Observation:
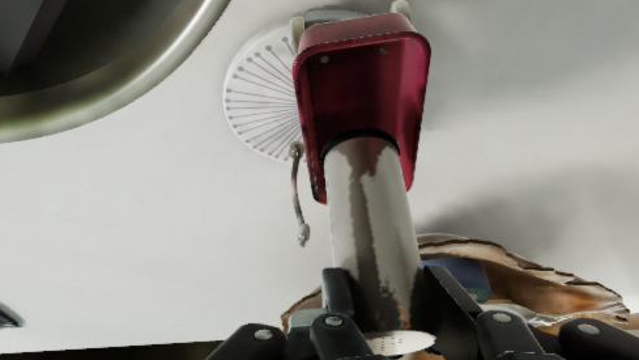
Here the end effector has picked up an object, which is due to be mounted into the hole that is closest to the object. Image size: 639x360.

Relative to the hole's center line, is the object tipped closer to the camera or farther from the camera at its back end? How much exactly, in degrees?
farther, 1 degree

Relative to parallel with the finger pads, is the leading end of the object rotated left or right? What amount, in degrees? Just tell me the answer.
left, 1 degree

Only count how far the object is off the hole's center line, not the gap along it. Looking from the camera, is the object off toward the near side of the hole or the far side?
Far side
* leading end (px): [359, 153]
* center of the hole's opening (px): [361, 138]
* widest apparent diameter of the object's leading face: 79 px
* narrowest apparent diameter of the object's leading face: 47 px
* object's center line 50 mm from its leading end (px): [375, 257]
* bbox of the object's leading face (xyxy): [320, 127, 399, 175]
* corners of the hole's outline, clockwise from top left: [295, 55], [427, 36], [407, 194], [318, 204]
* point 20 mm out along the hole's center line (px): [368, 175]
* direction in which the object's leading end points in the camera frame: [-0.02, -0.83, 0.56]
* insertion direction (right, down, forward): [-0.03, -0.81, 0.58]
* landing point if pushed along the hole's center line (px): [358, 147]
